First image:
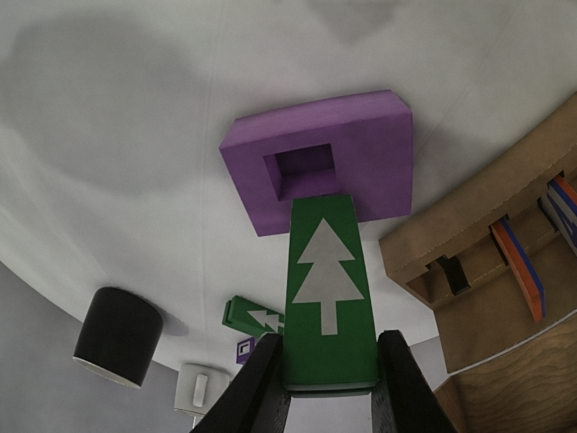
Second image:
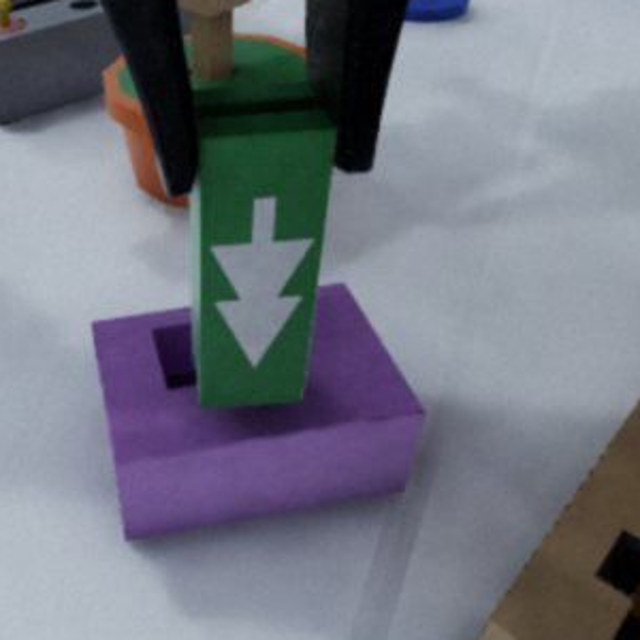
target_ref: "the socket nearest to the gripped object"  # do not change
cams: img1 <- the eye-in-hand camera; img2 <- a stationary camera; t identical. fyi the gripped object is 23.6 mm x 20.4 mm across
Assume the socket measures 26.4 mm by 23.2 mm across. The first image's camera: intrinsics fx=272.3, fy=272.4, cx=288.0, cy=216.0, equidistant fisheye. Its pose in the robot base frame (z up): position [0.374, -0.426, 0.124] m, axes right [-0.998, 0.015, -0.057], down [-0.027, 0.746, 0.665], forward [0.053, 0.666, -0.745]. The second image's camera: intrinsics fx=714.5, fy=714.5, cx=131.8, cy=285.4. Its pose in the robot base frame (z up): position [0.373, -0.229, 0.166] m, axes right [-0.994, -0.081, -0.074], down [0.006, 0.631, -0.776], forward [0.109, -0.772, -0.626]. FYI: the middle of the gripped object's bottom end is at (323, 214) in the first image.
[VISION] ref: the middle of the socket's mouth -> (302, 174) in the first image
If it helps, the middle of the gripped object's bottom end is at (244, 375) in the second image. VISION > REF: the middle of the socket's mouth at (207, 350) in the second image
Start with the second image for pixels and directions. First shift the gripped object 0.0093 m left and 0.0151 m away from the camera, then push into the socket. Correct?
No. Roll the gripped object 6° counterclockwise, as seen from its back end. Then make that move, and guide it straight in.
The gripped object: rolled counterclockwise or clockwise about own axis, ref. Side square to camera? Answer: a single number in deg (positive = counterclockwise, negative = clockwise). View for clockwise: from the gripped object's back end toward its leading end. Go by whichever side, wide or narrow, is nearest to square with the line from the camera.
11
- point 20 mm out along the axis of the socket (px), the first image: (301, 206)
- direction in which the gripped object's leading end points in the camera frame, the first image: [0.05, -0.67, 0.74]
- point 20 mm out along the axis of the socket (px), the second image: (207, 292)
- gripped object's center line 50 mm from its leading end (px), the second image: (253, 200)
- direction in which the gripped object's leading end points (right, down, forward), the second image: [0.06, 0.77, 0.63]
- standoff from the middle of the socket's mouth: 0.0065 m
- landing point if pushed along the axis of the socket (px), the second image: (243, 393)
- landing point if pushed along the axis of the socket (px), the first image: (322, 204)
